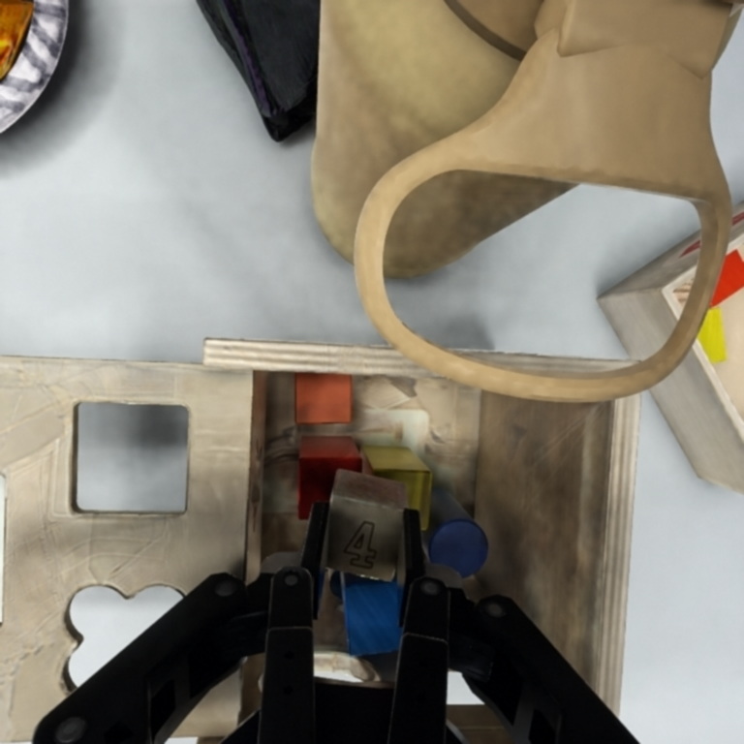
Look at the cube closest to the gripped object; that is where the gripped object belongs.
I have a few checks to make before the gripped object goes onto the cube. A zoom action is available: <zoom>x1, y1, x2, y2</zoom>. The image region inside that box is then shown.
<zoom>240, 400, 480, 640</zoom>
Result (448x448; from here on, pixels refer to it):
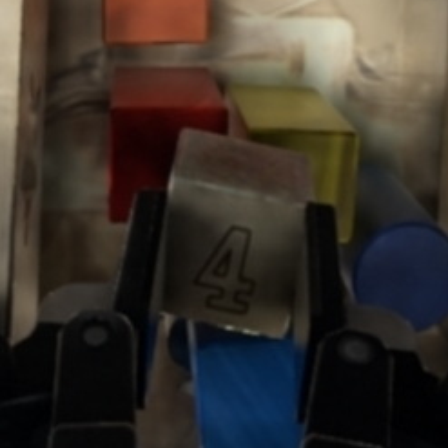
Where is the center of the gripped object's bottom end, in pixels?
[231, 200]
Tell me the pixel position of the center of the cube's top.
[168, 165]
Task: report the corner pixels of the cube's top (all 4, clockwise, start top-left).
[109, 107], [229, 107], [226, 223], [107, 225]
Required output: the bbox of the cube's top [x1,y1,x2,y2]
[107, 107, 229, 225]
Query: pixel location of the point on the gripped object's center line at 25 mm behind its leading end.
[229, 253]
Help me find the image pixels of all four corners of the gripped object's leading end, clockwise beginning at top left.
[182, 125], [310, 153], [280, 272], [154, 245]
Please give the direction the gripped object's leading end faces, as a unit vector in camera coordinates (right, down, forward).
[0.00, -0.18, 0.98]
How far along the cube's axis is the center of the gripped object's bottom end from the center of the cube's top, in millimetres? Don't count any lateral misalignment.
20 mm
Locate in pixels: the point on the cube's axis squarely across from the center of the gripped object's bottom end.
[172, 190]
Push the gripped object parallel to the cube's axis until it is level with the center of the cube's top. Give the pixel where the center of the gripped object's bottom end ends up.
[223, 174]
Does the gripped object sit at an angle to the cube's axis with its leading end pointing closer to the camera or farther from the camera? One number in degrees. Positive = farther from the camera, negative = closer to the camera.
-5
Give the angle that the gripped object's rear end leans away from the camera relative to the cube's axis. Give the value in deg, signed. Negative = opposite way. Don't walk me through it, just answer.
+5
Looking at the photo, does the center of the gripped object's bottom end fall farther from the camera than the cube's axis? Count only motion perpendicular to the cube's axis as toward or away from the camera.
yes
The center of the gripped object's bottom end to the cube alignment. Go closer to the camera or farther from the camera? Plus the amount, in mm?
closer, 6 mm
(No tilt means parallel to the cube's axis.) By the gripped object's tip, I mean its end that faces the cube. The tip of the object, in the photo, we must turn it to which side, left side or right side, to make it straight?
left
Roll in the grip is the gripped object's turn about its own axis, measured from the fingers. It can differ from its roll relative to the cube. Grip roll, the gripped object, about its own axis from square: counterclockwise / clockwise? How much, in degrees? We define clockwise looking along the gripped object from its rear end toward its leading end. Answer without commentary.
clockwise, 8 deg
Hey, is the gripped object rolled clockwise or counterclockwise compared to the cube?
clockwise
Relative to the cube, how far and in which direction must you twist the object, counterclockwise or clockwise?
Twist it 11° counterclockwise.
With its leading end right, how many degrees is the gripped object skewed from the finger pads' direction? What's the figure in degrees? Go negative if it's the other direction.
-1
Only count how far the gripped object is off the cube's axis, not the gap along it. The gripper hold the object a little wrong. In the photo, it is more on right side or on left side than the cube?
Right side
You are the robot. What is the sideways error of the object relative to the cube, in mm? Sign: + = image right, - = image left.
+12 mm
